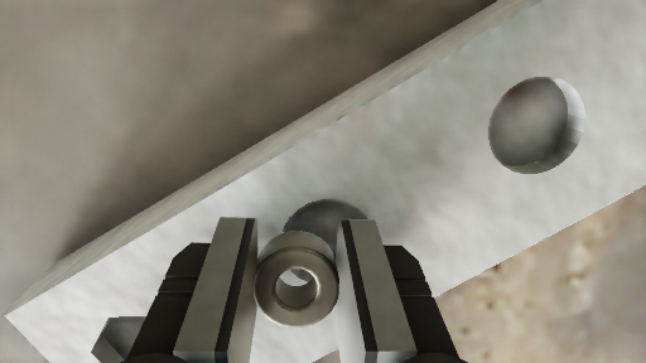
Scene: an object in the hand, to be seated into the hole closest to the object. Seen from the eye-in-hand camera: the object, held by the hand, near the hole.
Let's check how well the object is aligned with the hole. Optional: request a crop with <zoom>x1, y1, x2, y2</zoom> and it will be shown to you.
<zoom>150, 120, 390, 360</zoom>
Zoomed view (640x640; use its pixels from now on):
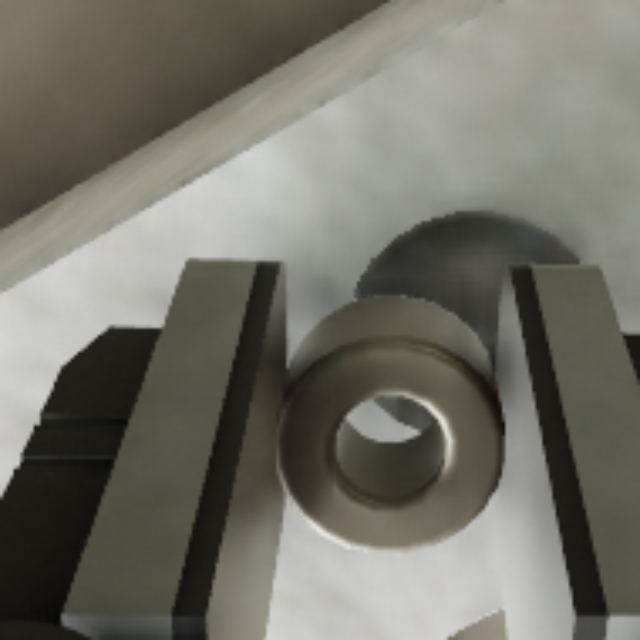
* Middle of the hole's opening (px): (473, 329)
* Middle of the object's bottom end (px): (391, 393)
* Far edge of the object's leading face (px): (401, 490)
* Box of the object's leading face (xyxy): [284, 292, 496, 490]
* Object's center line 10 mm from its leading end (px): (390, 446)
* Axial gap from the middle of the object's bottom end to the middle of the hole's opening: 2 mm
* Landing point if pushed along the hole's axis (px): (390, 380)
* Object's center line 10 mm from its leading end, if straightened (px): (393, 459)
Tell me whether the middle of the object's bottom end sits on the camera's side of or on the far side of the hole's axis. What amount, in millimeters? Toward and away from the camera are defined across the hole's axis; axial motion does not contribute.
Far side, 4 mm
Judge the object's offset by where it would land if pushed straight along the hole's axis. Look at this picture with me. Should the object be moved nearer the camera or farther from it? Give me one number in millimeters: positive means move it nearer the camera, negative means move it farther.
+4 mm
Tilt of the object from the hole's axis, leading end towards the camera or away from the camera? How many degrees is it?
Away, 6°
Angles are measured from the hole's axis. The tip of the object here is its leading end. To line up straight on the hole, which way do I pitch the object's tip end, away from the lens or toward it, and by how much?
Toward the lens, 6°
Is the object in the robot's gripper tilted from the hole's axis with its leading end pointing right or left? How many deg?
0°
